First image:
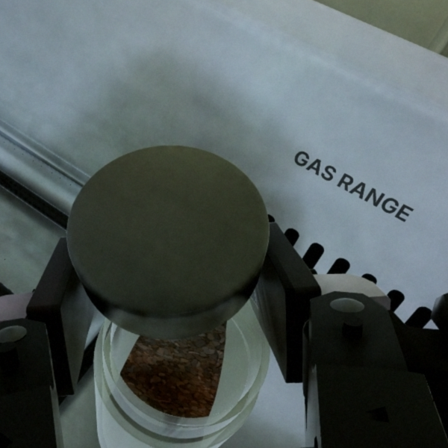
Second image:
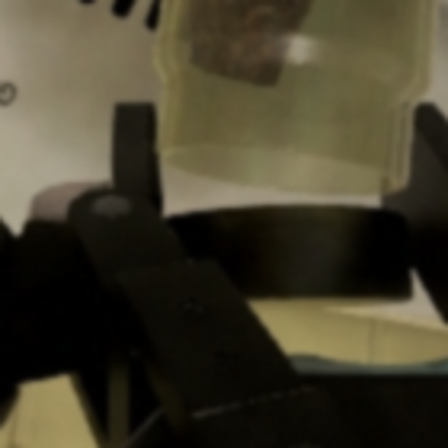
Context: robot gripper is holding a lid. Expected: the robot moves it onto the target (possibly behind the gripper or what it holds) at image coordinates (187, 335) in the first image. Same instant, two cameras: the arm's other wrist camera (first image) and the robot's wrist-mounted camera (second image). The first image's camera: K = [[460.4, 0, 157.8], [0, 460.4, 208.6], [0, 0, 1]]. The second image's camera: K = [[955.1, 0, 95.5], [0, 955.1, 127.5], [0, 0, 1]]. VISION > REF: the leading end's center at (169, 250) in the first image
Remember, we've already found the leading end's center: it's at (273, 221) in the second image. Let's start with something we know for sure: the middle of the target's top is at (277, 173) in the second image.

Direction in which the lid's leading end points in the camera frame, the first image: [0.06, 0.56, 0.83]
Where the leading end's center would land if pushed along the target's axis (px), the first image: (166, 262)
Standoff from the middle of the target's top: 5.3 mm
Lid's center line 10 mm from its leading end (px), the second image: (276, 280)
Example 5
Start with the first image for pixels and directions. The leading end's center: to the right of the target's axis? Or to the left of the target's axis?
Left
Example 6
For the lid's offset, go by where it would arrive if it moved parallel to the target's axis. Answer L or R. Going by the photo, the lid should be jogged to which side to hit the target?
R
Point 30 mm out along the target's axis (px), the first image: (212, 269)
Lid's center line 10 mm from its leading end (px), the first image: (167, 229)
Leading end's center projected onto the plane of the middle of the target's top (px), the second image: (277, 191)
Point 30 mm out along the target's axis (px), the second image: (253, 373)
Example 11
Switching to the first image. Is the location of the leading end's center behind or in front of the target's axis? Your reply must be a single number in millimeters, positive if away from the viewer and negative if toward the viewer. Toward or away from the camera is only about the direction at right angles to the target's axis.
16.7
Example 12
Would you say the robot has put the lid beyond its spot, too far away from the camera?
Yes
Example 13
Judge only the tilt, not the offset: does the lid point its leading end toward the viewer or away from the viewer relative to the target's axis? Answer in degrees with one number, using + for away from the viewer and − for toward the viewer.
5
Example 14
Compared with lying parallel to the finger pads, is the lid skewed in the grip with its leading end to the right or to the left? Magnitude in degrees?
1 deg right
